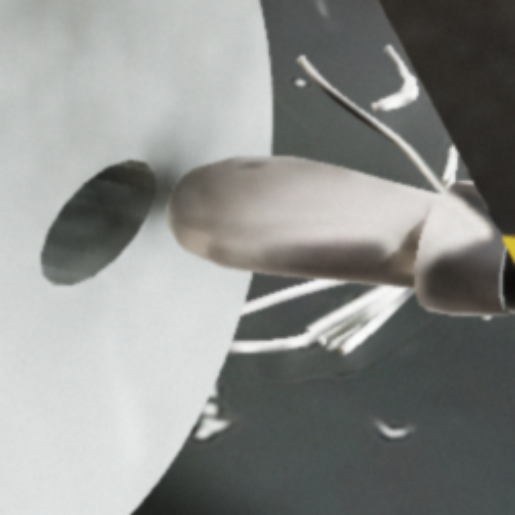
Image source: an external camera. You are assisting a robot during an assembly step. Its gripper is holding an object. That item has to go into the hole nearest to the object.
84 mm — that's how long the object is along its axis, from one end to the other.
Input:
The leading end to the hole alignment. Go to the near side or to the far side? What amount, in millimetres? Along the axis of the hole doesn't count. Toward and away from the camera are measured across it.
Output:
Near side, 9 mm
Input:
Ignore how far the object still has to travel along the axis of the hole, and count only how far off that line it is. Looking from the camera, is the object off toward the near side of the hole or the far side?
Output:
Far side
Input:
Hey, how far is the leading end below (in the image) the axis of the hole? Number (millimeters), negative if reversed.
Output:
-4
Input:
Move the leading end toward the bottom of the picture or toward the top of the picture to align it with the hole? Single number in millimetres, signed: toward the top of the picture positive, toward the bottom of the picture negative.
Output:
-4
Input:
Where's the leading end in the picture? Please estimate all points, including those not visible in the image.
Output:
(178, 196)
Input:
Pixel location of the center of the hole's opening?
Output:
(100, 221)
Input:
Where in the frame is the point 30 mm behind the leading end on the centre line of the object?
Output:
(474, 251)
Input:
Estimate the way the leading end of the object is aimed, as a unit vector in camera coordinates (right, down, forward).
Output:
[-0.90, -0.17, 0.41]
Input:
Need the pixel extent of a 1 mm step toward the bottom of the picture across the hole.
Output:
11.1
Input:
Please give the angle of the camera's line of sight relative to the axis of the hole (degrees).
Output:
59 degrees
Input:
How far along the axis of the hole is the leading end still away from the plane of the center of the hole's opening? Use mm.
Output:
2 mm
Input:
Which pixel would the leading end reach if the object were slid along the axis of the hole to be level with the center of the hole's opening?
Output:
(155, 191)
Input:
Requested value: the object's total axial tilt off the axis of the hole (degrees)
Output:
1 degree
